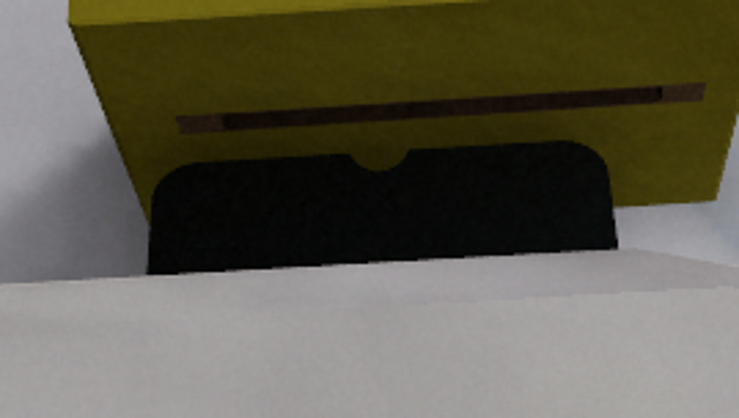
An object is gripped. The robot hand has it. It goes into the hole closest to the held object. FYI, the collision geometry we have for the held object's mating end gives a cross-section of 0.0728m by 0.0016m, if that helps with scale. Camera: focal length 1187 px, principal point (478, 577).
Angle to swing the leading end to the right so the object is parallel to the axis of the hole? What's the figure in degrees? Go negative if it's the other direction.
-1
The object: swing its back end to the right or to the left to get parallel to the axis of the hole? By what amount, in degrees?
1 deg right
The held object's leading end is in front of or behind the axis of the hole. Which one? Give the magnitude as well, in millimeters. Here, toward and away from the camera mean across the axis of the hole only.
3.6 mm in front
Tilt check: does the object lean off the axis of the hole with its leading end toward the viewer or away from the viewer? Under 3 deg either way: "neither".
neither
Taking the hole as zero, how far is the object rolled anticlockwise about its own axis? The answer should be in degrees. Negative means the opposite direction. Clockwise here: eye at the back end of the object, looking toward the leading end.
+1
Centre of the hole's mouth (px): (442, 108)
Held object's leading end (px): (379, 154)
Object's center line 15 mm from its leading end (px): (381, 228)
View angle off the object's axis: 46 deg
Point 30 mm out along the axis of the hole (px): (454, 252)
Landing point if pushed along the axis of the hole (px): (376, 95)
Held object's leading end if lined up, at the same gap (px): (447, 167)
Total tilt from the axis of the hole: 1 deg
